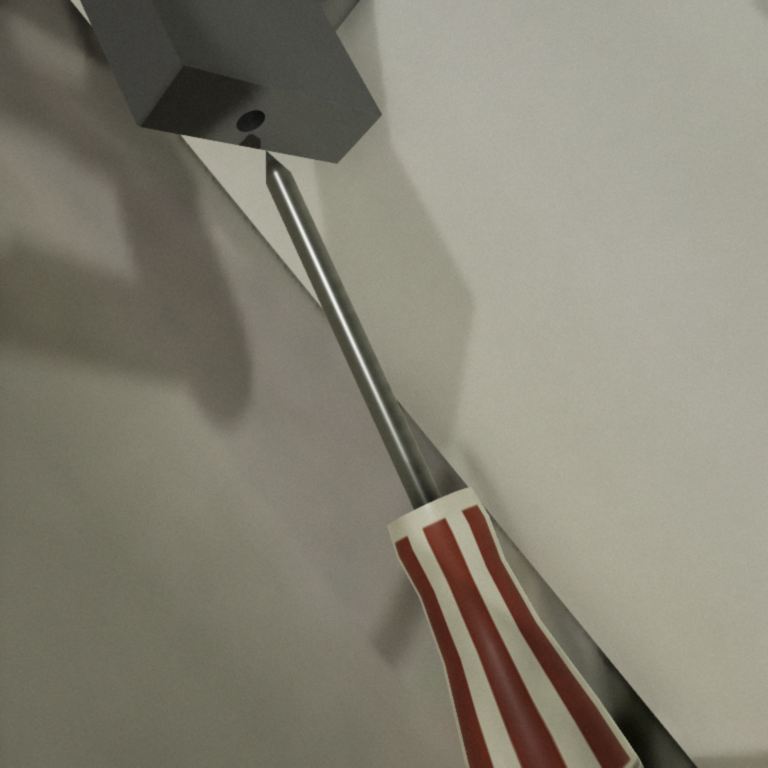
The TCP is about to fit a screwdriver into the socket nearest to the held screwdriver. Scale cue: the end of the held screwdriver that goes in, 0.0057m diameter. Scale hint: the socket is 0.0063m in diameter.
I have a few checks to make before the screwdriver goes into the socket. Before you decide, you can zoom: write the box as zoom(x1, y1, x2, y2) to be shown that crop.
zoom(180, 50, 370, 240)
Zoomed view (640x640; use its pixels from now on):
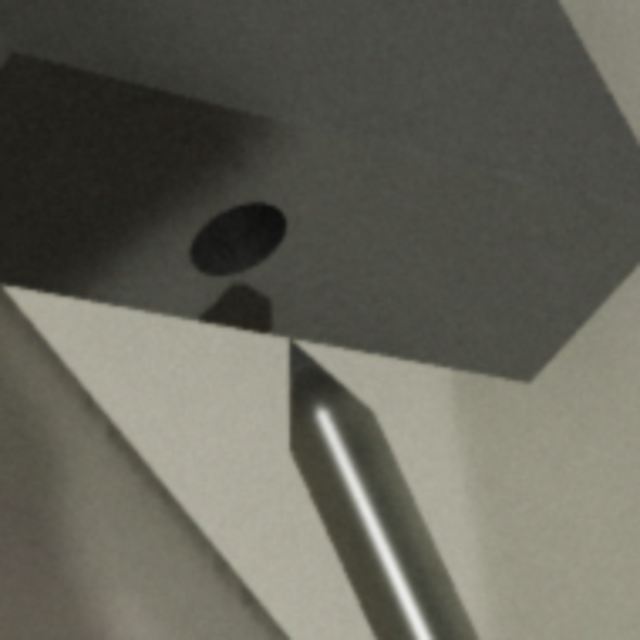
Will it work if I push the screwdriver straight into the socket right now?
Not yet. Swing the screwdriver's tail end 2° right and 5° toward the camera, pivoting on its leading end. Then guide it straight in.
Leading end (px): [288, 336]
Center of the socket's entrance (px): [238, 240]
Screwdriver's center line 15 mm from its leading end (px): [384, 547]
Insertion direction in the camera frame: [-0.43, -0.85, 0.29]
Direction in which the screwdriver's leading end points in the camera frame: [-0.41, -0.89, 0.22]
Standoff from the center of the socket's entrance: 7 mm
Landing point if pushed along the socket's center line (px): [240, 241]
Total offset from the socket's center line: 0 mm
